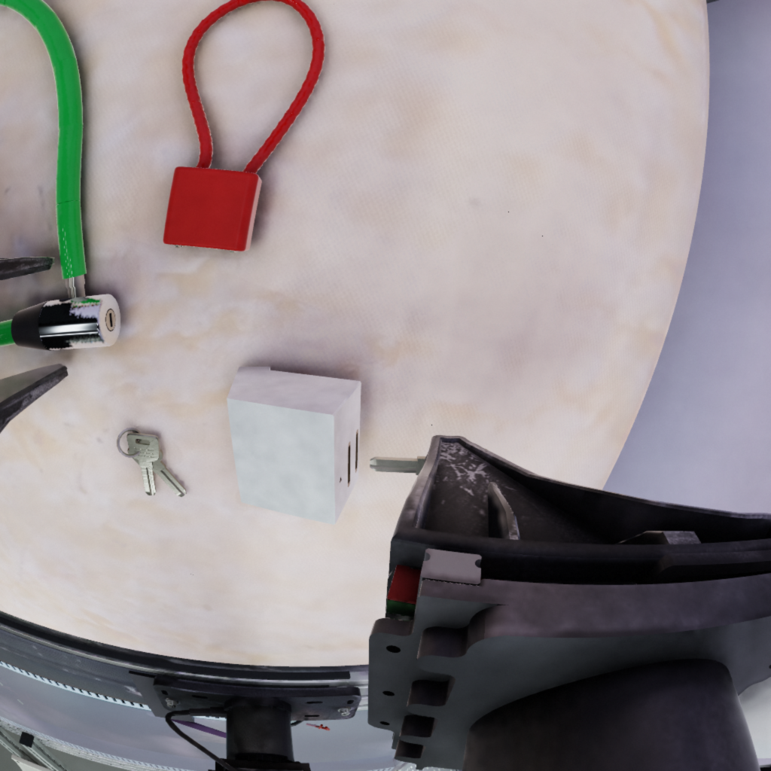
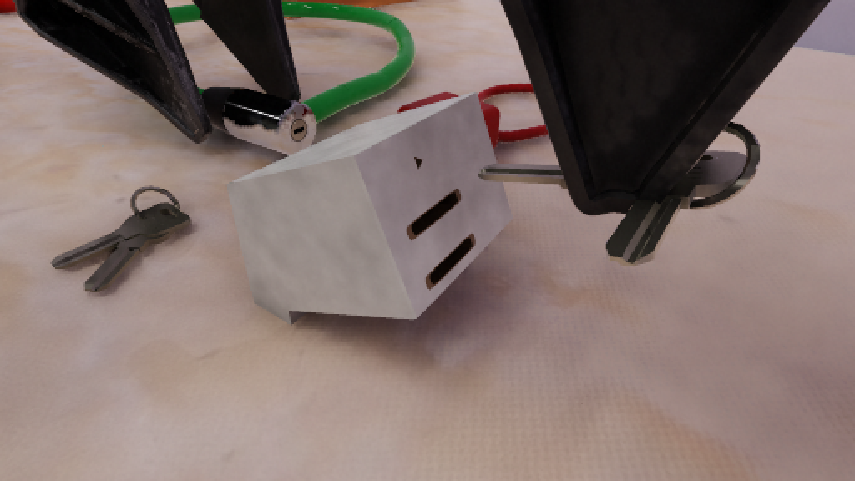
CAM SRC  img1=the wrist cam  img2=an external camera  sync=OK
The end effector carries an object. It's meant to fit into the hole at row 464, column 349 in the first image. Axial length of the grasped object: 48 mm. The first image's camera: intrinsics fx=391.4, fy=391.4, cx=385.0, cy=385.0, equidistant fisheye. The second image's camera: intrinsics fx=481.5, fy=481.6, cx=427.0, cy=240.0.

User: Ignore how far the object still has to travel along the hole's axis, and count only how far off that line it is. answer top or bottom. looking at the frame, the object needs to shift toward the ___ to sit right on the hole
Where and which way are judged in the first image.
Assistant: bottom
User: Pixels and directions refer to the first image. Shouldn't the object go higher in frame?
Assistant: No
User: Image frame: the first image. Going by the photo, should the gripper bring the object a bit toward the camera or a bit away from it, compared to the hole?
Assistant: A bit away from the camera, 8.0 mm.
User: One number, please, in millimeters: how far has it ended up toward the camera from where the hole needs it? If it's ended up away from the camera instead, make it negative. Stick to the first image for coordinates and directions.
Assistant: +8.0 mm
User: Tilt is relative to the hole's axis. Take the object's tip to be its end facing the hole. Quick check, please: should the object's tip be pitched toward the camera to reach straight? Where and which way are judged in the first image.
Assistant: No
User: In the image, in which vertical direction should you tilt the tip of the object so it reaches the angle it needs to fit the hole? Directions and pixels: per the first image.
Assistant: Up
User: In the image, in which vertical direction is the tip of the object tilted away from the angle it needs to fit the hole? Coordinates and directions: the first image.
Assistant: Down
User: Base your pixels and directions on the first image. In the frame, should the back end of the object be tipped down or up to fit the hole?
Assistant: down
